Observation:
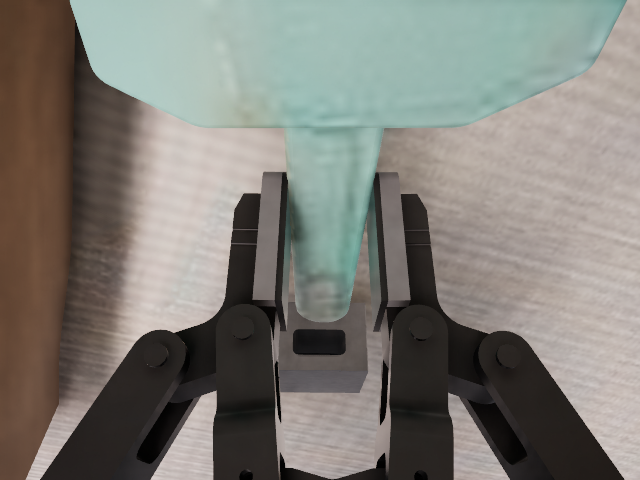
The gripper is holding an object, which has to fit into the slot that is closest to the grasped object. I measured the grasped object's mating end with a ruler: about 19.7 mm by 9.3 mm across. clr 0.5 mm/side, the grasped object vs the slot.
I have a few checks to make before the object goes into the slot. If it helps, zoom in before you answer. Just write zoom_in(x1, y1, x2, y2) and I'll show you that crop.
zoom_in(190, 80, 470, 360)
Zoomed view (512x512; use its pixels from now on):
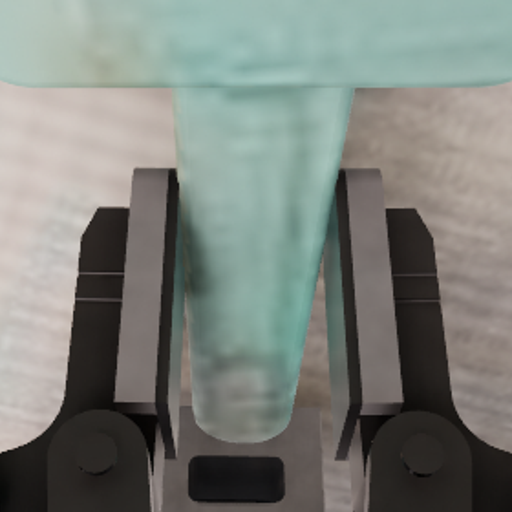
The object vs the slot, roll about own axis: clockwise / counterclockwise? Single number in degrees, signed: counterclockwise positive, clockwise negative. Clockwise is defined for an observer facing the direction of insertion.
-1
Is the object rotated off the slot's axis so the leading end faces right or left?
right
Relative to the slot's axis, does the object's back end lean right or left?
left
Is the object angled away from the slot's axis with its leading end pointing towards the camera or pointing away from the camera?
towards
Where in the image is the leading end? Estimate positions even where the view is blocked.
(242, 426)
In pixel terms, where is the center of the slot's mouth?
(236, 479)
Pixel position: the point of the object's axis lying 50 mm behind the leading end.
(253, 233)
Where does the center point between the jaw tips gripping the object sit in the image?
(255, 239)
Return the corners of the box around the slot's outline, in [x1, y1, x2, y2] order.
[187, 455, 285, 502]
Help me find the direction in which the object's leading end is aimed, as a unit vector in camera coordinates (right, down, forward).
[-0.03, 0.68, 0.73]
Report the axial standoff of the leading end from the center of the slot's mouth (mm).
30.7 mm
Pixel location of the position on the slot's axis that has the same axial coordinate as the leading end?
(242, 427)
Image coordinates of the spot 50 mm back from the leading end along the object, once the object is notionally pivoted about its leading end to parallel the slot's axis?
(255, 300)
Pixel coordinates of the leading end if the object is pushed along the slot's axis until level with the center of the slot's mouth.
(236, 478)
